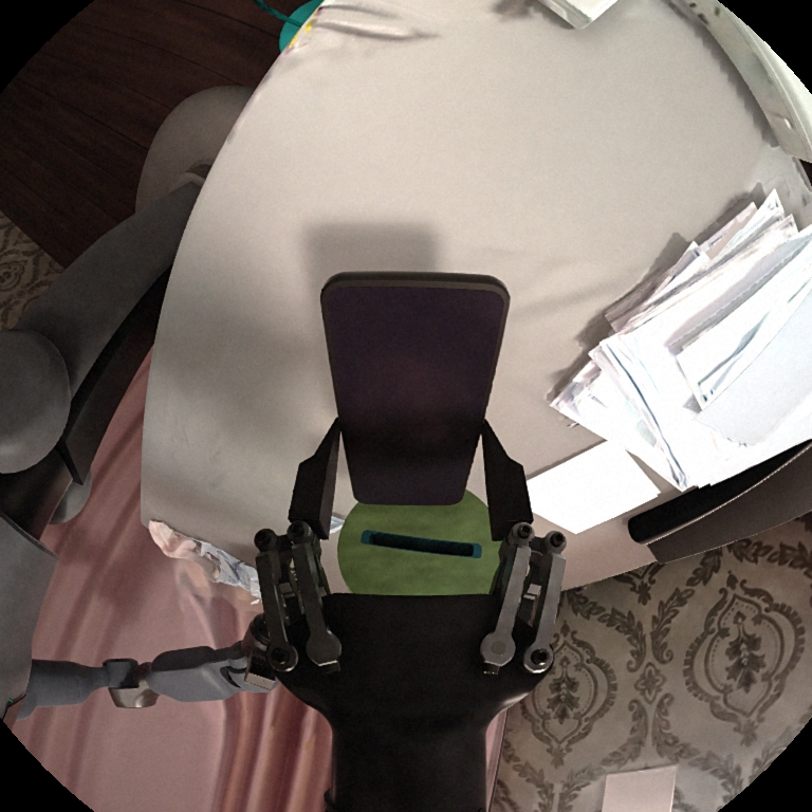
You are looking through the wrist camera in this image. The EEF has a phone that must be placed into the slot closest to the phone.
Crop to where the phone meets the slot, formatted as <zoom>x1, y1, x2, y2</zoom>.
<zoom>180, 130, 680, 630</zoom>
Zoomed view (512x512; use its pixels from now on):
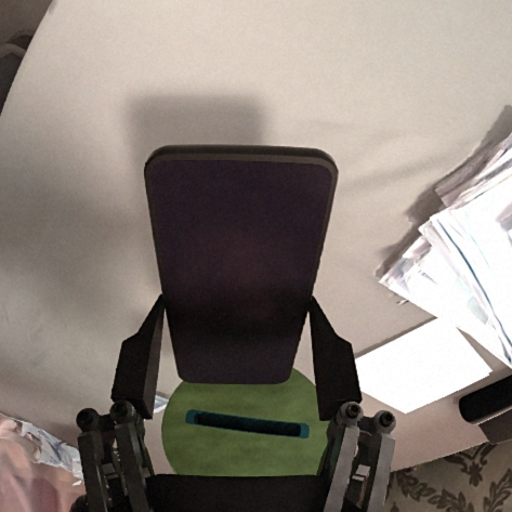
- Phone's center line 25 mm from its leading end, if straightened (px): [233, 358]
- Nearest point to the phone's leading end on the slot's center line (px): [248, 411]
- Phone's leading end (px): [233, 379]

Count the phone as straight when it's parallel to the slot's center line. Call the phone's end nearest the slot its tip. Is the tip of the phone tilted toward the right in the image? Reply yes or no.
no

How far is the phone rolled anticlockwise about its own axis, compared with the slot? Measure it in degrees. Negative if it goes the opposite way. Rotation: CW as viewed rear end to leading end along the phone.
+9

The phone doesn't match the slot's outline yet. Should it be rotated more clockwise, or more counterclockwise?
It should be rotated more clockwise.
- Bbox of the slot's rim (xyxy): [192, 410, 301, 436]
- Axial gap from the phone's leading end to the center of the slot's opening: 21.3 mm
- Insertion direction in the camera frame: [0.01, 0.72, 0.70]

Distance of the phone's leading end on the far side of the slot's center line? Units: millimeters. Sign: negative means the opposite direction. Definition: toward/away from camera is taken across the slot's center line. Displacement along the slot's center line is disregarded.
+22.2

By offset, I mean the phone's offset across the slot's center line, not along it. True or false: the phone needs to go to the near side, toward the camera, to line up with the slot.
True

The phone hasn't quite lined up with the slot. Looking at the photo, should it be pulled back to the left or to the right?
It should be pulled back to the right.

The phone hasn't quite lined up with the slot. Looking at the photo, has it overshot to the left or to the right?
It has overshot to the left.
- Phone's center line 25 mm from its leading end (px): [234, 358]
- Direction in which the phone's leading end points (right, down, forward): [-0.01, 0.71, 0.70]
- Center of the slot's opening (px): [247, 424]
